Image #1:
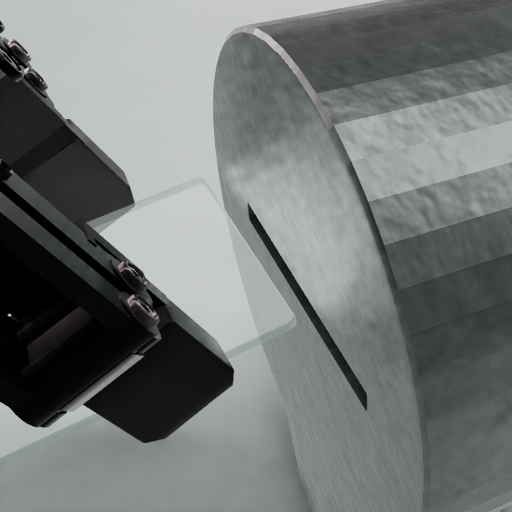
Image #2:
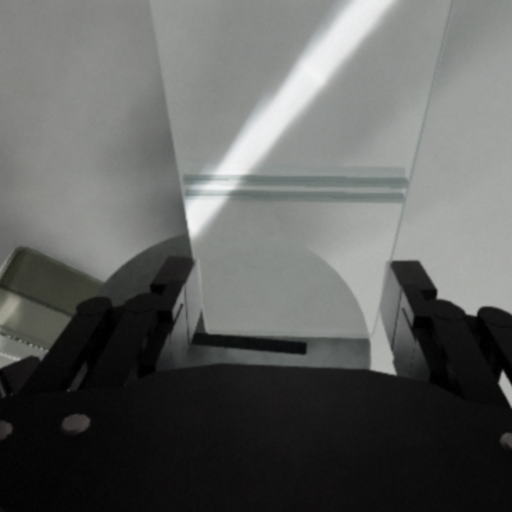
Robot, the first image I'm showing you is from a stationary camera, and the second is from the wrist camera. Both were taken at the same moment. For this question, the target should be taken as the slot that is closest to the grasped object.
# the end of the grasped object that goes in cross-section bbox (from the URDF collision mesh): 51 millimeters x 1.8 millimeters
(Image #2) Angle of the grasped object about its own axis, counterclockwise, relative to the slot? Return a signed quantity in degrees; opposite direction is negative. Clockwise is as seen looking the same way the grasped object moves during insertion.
3.6
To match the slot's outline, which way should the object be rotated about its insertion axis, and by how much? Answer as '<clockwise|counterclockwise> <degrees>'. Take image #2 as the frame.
clockwise 3.6
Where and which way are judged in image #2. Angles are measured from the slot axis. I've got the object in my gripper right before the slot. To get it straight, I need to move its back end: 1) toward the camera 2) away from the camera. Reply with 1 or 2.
1
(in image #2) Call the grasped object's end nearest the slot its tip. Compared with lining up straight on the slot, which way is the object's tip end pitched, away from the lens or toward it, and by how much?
Toward the lens, 9.6°
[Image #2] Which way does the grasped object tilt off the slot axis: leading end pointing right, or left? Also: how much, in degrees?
0.8 degrees left
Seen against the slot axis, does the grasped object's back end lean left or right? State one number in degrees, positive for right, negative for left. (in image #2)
0.8
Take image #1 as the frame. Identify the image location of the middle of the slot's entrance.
x=301, y=297
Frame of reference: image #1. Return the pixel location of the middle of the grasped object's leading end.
x=246, y=243
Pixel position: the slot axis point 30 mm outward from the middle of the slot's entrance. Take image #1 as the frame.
x=124, y=352
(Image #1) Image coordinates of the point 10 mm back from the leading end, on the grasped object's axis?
x=196, y=265
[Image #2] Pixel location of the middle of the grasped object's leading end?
x=289, y=334
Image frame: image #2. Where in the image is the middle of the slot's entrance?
x=220, y=340
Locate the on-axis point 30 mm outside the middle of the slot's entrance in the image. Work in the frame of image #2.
x=209, y=287
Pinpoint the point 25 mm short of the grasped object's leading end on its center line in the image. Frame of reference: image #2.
x=290, y=277
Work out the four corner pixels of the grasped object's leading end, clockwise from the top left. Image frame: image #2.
x=207, y=329, x=371, y=334, x=372, y=339, x=206, y=334
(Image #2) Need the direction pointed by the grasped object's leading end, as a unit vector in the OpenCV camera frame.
[0.01, 0.70, 0.72]
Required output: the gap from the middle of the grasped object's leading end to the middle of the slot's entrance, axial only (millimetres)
2.5
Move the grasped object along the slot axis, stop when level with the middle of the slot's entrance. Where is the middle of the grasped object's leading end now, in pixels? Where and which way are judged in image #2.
x=288, y=338
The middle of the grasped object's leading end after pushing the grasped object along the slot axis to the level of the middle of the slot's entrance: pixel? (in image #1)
x=259, y=239
